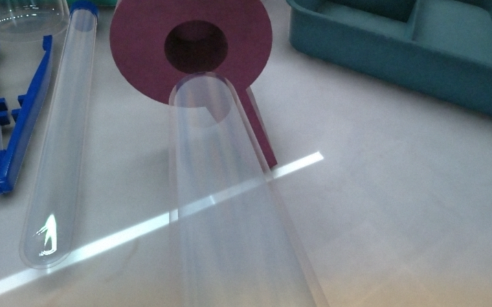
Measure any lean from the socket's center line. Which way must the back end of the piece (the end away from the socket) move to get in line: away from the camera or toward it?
Away from the camera
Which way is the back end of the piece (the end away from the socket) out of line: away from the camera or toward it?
Toward it
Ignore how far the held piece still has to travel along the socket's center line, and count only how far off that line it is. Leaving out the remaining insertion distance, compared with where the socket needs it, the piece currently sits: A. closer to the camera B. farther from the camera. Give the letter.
A
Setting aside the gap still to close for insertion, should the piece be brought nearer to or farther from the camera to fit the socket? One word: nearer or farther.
farther
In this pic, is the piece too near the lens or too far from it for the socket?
Too near
